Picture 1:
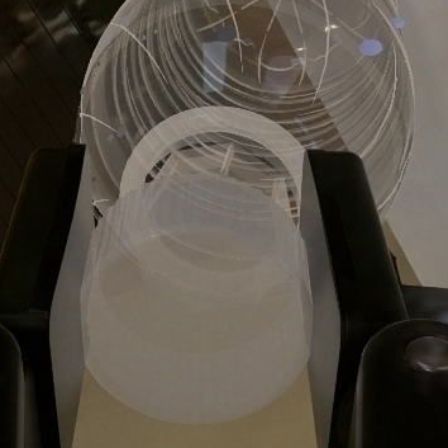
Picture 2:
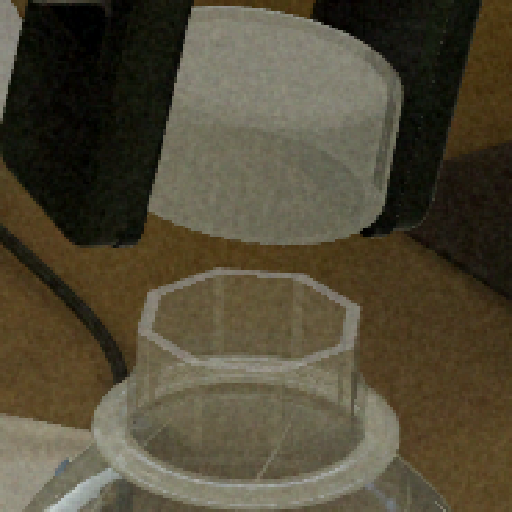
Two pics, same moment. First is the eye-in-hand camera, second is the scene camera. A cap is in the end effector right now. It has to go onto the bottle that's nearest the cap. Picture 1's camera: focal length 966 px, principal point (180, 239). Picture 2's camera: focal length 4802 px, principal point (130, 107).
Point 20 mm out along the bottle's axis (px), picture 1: (187, 312)
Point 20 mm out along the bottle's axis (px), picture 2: (254, 145)
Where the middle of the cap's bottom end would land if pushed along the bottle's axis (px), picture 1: (211, 225)
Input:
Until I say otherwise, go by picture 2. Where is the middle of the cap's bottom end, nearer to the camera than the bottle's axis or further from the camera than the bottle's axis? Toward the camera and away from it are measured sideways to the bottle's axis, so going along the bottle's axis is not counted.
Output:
Further
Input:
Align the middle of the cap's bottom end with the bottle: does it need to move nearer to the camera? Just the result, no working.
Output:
Yes
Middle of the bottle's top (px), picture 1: (209, 242)
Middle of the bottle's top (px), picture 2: (249, 319)
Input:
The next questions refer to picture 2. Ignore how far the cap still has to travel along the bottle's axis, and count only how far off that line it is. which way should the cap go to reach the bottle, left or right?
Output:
right
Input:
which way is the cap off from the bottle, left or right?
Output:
left
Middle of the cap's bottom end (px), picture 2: (243, 179)
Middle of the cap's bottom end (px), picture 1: (196, 273)
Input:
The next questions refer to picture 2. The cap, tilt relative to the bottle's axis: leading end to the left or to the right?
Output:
Left
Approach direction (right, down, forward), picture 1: [0.16, -0.44, 0.88]
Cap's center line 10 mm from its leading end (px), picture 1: (194, 317)
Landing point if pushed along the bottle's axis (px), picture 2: (240, 307)
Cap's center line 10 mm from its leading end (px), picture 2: (259, 92)
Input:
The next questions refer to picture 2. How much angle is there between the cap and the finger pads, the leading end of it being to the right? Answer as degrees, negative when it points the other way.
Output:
1
